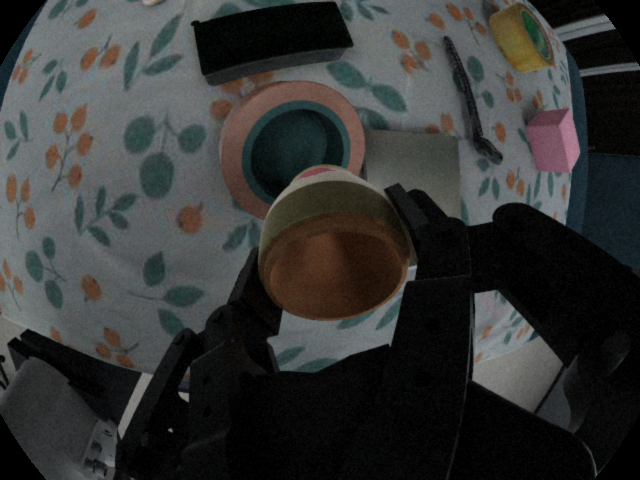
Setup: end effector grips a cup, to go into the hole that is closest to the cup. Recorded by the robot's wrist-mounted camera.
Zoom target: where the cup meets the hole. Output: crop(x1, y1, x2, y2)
crop(230, 50, 500, 320)
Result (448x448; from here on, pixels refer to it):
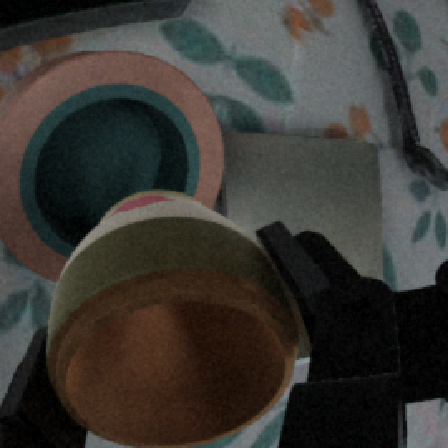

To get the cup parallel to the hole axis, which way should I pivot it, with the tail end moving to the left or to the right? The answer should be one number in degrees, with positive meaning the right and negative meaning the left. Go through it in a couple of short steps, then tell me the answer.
Leading end at [157, 247]
50 mm back along its center line: [175, 368]
If it were straight, that would be at [248, 344]
The difference has a component of 68.6 px to the left
At about 4.04 px/mm, that's 68.6 / 4.04 = 17.0 mm
Its tail end leans asin(17.0 / 50) = 20° that way, so its leading end points to the right
=> 20

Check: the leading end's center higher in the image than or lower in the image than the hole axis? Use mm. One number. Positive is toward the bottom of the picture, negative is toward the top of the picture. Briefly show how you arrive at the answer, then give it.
Leading end at [157, 247], hole at [115, 178]
Gap along the axis ≈ 29.7 mm
Pushed straight in, it lands at [123, 213]
Its miss has a component of 36.1 px toward the bottom of the picture
Scale that way ≈ 2.56 px/mm
Offset = 36.1 / 2.56 = 14.1 mm
=> 14.1

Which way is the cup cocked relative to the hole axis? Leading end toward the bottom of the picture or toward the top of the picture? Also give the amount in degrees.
Up, 4°

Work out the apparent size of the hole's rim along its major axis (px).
163 px

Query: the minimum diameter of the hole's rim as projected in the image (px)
145 px

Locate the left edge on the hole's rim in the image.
[34, 192]

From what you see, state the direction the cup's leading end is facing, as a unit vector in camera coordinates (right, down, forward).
[-0.07, -0.65, 0.75]
